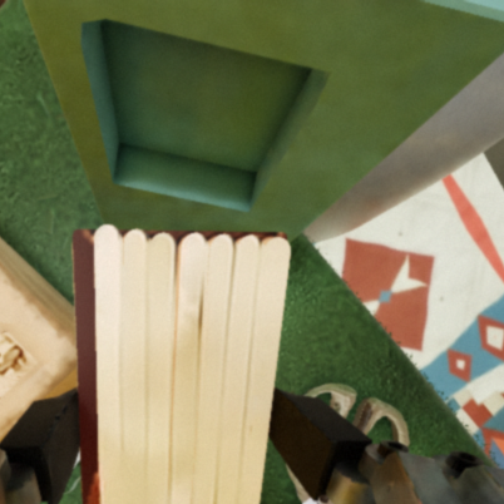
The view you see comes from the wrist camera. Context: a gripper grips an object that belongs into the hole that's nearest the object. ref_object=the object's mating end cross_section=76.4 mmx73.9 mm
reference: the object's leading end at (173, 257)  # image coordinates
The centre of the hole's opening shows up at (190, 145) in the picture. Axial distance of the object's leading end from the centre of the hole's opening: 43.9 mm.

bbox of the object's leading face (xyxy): [64, 223, 297, 276]
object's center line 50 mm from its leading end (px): (172, 367)
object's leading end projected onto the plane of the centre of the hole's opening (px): (191, 152)
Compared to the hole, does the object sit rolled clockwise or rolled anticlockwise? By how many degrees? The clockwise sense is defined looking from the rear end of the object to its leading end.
clockwise, 2 degrees
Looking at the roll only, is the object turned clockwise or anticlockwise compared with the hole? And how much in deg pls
clockwise, 2 degrees
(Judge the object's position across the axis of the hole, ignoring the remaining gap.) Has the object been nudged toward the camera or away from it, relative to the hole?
Away from it
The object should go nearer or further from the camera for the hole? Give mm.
Nearer, 3.6 mm.
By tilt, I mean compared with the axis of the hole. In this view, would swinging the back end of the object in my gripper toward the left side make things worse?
No
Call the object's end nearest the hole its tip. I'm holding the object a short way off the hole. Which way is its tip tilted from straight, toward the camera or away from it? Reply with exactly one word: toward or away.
toward
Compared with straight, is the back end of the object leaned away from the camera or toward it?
Away from the camera
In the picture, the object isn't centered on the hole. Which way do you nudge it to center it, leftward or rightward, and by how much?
Leftward, 1.1 mm
